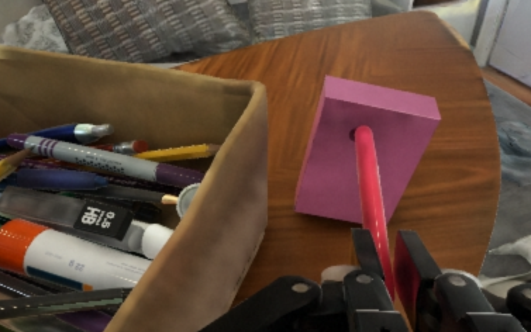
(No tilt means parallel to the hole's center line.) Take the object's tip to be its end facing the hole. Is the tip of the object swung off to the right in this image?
No.

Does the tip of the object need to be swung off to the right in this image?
Yes.

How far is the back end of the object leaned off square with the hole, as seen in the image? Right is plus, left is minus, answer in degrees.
2°

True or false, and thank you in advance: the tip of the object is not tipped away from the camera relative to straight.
True

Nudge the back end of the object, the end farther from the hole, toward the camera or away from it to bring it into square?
Toward the camera

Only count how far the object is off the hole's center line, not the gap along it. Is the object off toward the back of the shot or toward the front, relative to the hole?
Toward the front

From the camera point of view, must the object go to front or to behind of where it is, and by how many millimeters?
To behind, 10 mm

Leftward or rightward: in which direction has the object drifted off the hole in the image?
Rightward

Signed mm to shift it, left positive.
3 mm
